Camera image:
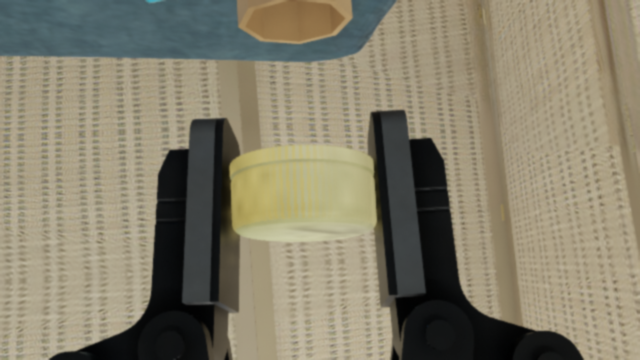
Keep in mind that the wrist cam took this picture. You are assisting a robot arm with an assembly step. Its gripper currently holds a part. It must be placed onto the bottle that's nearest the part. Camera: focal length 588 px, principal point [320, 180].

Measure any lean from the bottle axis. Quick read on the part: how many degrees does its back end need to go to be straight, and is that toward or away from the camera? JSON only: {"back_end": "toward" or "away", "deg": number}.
{"back_end": "away", "deg": 5}

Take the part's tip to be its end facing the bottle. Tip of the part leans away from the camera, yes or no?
Yes

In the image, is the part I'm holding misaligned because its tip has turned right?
Yes

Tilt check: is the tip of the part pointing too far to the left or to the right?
right

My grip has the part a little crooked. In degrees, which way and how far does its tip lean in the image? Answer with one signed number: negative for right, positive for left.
-2°
